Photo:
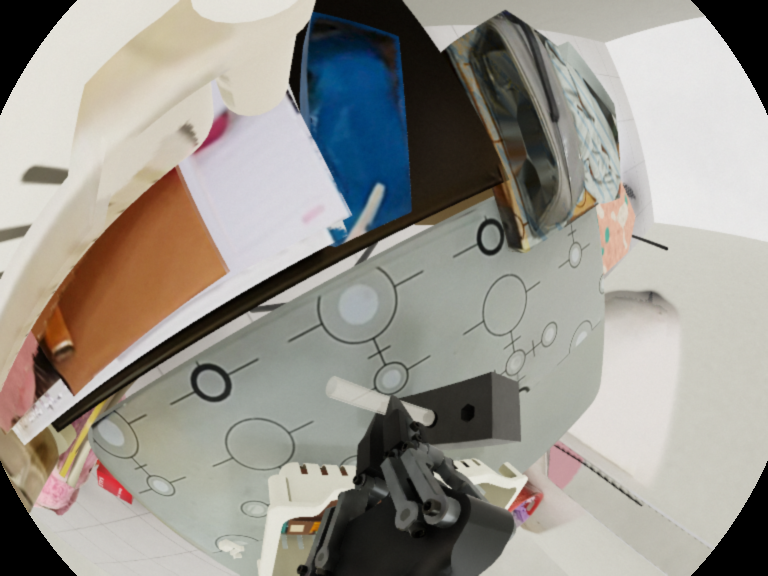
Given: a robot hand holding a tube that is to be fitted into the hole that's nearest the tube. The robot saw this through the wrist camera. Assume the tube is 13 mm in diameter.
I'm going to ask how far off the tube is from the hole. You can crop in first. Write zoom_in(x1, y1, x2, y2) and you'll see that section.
zoom_in(370, 380, 470, 480)
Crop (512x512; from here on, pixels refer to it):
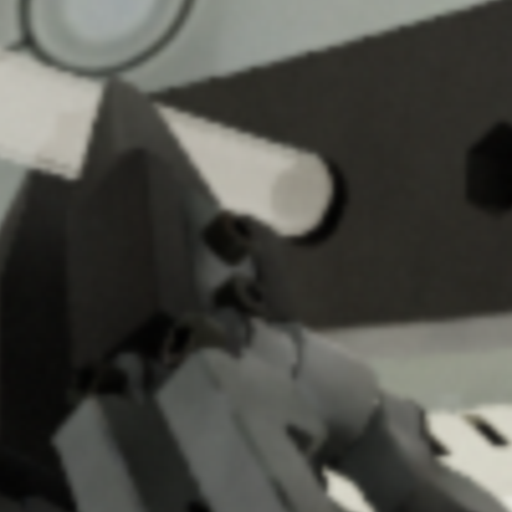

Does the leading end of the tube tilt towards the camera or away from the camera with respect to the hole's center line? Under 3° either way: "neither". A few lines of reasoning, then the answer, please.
If it were straight, the tube would be seen about 49° from end-on
It's seen about 40° from end-on
Its rear end leans 49 - 40 = 9° towards the camera, so its leading end points away from the camera
Final answer: Away

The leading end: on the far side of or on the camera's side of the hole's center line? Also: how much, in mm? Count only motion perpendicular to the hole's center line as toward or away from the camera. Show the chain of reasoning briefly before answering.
Leading end at (296, 194), hole at (313, 202)
Gap along the axis ≈ 2.0 mm
Pushed straight in, it lands at (306, 196)
Its miss has a component of 9.0 px away from the camera
Scale that way ≈ 4.42 px/mm
Offset = 9.0 / 4.42 = 2.0 mm
Final answer: 2.0 mm to the far side

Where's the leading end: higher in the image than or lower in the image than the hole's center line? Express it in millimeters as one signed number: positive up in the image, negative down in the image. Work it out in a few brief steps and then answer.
Leading end at (296, 194), hole at (313, 202)
Gap along the axis ≈ 2.0 mm
Pushed straight in, it lands at (306, 196)
Its miss has a component of 4.3 px up in the image
Scale that way ≈ 6.57 px/mm
Offset = 4.3 / 6.57 = 0.7 mm
Final answer: 0.7

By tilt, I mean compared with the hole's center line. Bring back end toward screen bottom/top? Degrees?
Toward screen bottom, 2°

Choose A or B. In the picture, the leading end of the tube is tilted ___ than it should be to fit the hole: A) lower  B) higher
A
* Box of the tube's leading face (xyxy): [263, 153, 330, 236]
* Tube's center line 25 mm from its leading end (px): (183, 161)
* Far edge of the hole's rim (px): (284, 196)
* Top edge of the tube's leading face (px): (308, 153)
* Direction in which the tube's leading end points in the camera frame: [0.72, 0.48, 0.51]
